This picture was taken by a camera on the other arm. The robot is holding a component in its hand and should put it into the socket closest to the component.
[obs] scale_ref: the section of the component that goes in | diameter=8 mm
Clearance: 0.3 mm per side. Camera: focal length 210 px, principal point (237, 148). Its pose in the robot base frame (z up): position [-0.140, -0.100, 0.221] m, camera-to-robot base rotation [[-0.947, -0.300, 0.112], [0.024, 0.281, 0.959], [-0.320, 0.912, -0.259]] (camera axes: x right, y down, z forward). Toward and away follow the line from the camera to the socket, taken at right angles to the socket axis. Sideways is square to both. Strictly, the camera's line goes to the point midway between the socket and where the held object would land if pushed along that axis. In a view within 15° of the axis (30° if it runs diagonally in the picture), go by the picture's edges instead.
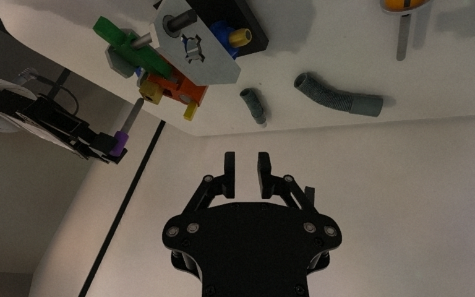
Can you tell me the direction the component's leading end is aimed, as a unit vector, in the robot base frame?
[0.14, 0.24, -0.96]
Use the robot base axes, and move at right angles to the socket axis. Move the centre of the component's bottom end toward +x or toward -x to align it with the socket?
-x
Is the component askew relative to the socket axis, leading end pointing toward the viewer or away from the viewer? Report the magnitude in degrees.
away, 16°
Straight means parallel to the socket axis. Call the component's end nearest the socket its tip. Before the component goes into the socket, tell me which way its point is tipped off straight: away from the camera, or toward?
Away
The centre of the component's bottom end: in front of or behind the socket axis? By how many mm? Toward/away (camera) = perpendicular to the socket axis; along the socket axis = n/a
Unclear from this view: somewhere between 2.0 mm behind and 18.0 mm behind. A closer look or another angle would help.
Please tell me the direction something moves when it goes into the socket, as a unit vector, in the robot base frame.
[0.00, 0.00, -1.00]
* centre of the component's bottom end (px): (142, 98)
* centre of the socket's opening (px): (148, 98)
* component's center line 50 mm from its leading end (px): (123, 132)
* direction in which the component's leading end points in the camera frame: [0.18, -0.85, 0.49]
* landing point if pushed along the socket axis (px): (142, 97)
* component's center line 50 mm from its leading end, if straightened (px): (122, 136)
